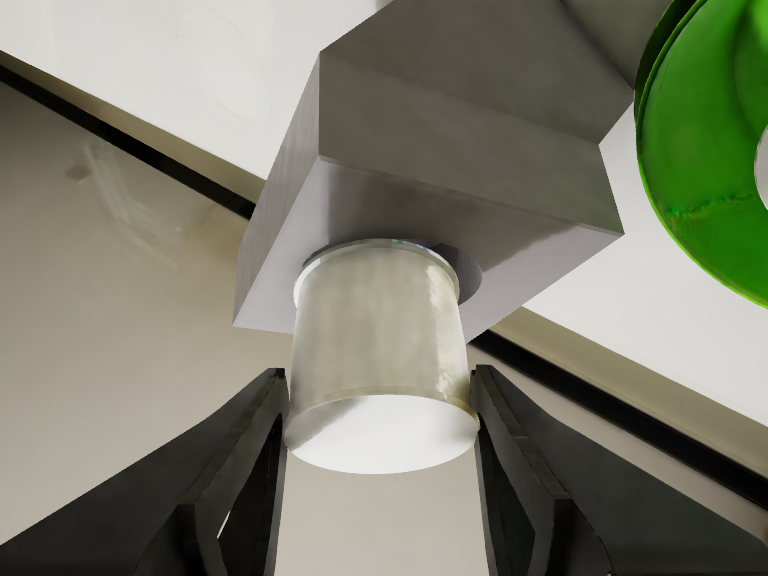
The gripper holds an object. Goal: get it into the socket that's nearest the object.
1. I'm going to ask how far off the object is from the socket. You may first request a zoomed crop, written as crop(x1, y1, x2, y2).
crop(250, 150, 610, 510)
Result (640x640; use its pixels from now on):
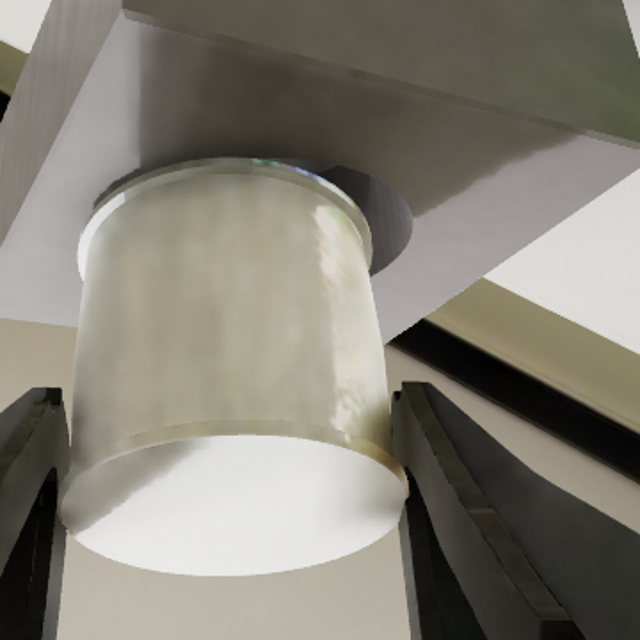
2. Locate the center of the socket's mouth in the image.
(259, 242)
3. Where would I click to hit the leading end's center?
(225, 254)
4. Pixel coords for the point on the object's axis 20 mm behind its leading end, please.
(228, 357)
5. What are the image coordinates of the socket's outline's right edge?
(412, 233)
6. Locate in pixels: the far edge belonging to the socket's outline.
(260, 305)
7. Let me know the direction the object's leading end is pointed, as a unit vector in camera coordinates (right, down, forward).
[-0.03, -0.79, 0.62]
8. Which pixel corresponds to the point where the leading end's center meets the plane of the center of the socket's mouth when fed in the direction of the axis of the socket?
(224, 231)
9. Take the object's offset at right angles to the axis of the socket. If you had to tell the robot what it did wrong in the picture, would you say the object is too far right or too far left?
I'd say it's too far left.
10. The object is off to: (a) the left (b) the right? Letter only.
a
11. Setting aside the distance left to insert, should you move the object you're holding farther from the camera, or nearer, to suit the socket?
Farther
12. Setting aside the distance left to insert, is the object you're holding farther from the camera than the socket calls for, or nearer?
Nearer
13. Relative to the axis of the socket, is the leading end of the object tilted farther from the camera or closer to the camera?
farther
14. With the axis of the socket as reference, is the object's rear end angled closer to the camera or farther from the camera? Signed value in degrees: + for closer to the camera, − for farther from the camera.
10.0
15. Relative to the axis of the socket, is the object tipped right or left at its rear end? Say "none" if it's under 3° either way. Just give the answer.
none
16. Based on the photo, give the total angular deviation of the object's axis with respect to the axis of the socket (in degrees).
10.0
